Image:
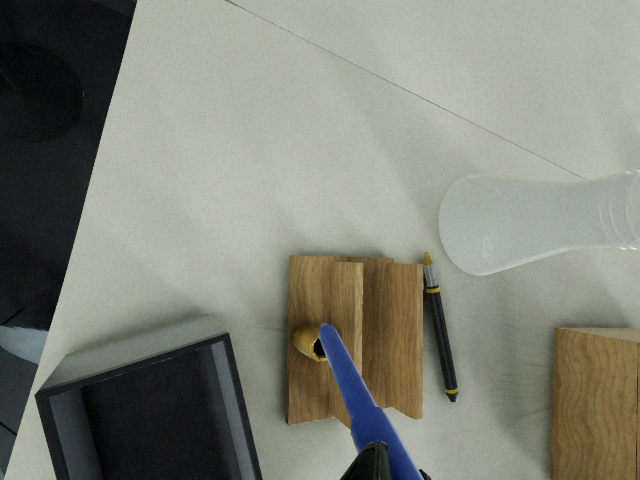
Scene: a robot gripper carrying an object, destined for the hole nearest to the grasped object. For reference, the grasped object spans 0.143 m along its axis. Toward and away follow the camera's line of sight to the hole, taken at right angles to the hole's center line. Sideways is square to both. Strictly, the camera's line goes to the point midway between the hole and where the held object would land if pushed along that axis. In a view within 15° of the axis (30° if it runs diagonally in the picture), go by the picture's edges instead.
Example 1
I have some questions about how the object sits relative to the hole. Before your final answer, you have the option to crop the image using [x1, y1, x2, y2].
[240, 240, 370, 370]
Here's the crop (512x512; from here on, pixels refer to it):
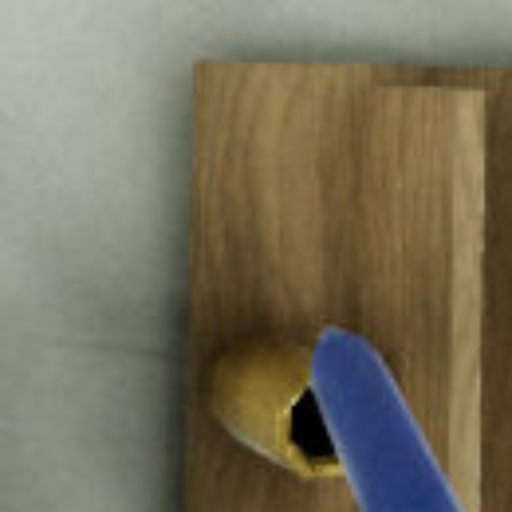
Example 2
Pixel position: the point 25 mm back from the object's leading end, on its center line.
(358, 398)
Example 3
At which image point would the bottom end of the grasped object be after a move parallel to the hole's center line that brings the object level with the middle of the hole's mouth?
(317, 329)
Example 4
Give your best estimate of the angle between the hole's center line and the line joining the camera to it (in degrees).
29
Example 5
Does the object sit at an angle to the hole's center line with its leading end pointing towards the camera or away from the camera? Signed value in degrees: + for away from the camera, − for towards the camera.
10
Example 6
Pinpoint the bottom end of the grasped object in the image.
(328, 333)
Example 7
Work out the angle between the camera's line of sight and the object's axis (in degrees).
23
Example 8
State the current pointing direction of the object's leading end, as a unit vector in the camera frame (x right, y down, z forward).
[-0.16, -0.14, 0.98]
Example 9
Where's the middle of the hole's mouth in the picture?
(326, 421)
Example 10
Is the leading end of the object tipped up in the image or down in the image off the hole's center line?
Up
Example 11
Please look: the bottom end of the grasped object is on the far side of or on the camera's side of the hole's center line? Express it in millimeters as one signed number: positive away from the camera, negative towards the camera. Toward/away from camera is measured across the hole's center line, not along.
-7.7
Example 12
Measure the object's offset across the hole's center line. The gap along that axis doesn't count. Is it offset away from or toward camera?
Toward
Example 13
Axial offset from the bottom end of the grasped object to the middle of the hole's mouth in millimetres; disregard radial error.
3.9 mm
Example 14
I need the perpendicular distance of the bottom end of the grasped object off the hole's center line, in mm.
14.5
